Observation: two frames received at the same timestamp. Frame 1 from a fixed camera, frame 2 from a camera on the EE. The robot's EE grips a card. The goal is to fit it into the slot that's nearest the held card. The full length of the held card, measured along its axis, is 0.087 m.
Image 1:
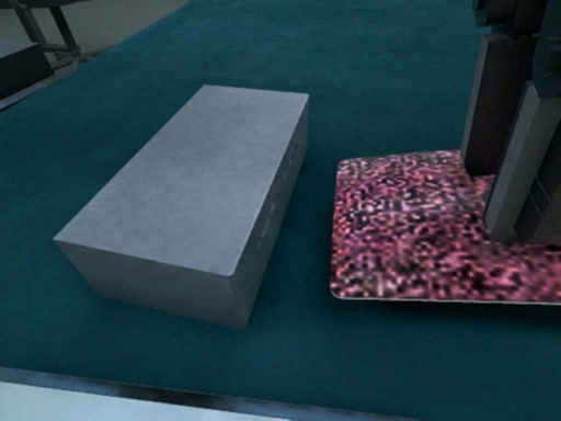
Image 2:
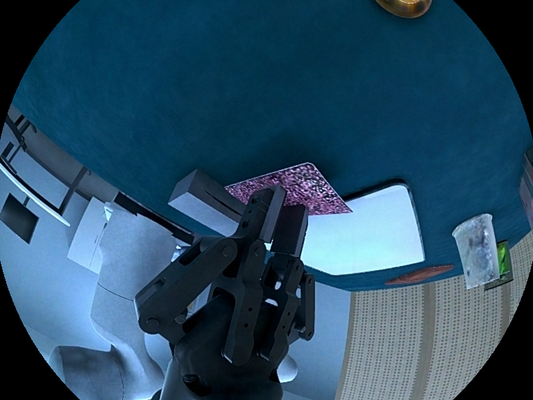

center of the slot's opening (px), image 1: [282, 181]
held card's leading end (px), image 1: [334, 212]
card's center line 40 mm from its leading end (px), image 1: [484, 206]
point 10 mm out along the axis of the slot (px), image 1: [313, 185]
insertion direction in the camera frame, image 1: [-0.97, -0.16, 0.19]
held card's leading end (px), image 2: [247, 204]
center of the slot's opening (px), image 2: [228, 207]
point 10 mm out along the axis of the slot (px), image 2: [235, 205]
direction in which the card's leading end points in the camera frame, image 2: [-0.66, 0.10, 0.74]
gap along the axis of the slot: 17.9 mm
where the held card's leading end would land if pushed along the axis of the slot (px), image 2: [235, 208]
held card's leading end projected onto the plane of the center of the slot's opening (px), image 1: [277, 203]
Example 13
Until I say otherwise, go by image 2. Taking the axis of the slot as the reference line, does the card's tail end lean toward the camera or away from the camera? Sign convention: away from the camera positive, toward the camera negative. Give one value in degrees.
-11
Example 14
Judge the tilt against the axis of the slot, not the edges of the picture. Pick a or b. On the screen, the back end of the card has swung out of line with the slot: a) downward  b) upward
a
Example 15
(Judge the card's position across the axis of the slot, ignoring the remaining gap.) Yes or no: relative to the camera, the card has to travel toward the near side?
Yes
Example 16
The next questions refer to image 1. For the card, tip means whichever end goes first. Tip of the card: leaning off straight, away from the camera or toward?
Away
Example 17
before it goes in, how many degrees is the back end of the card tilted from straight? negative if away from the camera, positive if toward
+4°
